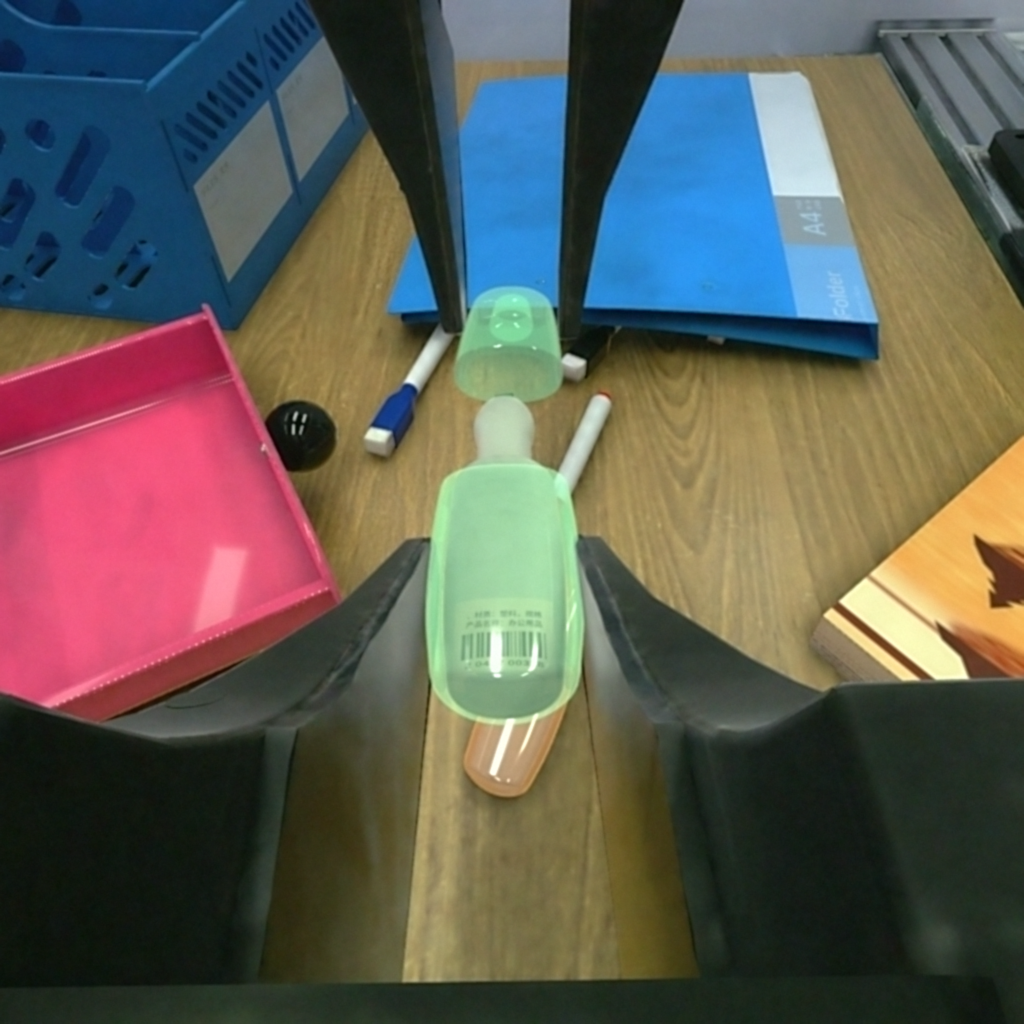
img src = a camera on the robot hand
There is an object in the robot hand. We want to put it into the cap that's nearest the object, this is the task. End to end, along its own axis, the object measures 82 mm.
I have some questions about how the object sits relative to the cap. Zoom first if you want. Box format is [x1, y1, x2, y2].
[420, 310, 620, 510]
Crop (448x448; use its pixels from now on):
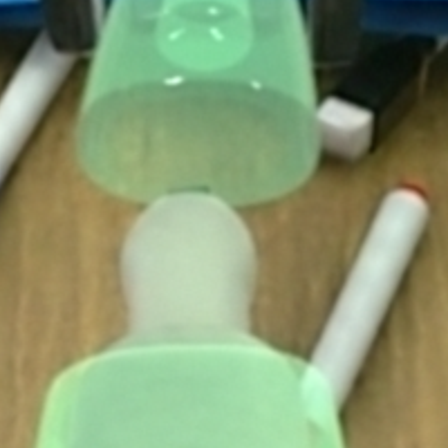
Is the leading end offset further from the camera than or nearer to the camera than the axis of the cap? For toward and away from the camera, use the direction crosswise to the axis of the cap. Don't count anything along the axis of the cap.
Further
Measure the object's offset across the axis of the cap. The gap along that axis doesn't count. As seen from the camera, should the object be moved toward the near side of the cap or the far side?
near
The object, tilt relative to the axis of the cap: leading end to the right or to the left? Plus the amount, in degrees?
2° left
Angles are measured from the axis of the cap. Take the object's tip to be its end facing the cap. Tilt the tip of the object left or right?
Right
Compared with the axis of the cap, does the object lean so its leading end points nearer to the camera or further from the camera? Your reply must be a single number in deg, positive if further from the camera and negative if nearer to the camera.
-4
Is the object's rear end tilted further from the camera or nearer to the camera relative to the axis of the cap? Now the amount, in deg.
4° further
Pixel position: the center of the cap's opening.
(197, 145)
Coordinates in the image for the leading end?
(189, 187)
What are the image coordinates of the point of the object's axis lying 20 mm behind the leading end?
(189, 311)
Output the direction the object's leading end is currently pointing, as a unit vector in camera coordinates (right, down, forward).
[-0.01, -0.68, 0.73]
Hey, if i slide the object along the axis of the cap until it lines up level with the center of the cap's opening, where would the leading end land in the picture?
(190, 163)
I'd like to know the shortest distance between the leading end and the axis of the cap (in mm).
2.2
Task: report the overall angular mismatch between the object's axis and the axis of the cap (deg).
4
